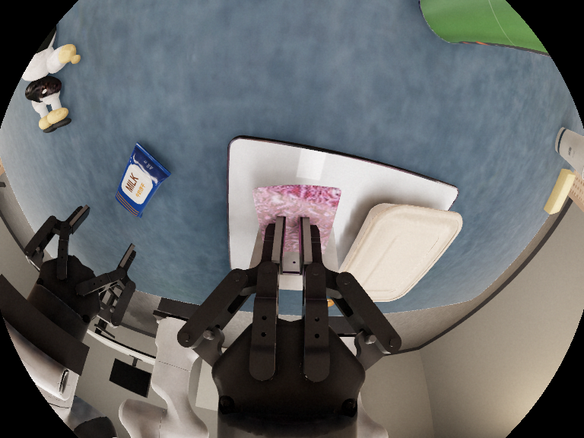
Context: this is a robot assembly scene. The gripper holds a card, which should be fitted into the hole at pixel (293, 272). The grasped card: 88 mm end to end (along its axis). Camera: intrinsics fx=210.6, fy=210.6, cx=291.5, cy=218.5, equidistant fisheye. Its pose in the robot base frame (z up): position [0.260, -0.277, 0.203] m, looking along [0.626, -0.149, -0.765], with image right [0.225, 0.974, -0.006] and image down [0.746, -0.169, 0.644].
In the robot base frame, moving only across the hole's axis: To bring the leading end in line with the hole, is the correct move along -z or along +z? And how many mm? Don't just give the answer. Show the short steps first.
Move right ≈ -0.4 mm, along [0.24, 0.97, 0.03]
Move farther from the camera ≈ -8.8 mm, along [0.01, 0.03, -1.00]
z: -0.4 × 0.03 + -8.8 × -1.0 = 8.8 mm
=> 8.8 mm +z
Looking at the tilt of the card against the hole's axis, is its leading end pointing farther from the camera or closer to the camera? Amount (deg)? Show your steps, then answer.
If it were straight, the card would be seen about 41° from end-on
It's seen about 28° from end-on
Its tail end leans 41 - 28 = 13° closer to the camera, so its leading end points farther from the camera
=> 13° farther
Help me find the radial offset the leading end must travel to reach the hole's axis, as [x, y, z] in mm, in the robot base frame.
[-0.2, -0.7, 8.8]
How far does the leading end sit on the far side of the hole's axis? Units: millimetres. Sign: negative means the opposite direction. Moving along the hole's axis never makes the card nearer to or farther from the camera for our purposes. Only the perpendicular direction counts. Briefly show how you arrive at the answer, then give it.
Leading end at (294, 252), hole at (293, 272)
Gap along the axis ≈ 21.1 mm
Pushed straight in, it lands at (294, 265)
Its miss has a component of 7.0 px farther from the camera
Scale that way ≈ 0.79 px/mm
Offset = 7.0 / 0.79 = 8.9 mm
=> 8.9
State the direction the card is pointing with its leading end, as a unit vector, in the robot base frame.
[0.95, -0.23, -0.23]
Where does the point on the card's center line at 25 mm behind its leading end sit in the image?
(295, 238)
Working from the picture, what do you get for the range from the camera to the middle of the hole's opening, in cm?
21.3 cm
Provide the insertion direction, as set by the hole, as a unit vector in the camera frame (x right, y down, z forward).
[-0.02, 0.77, 0.64]
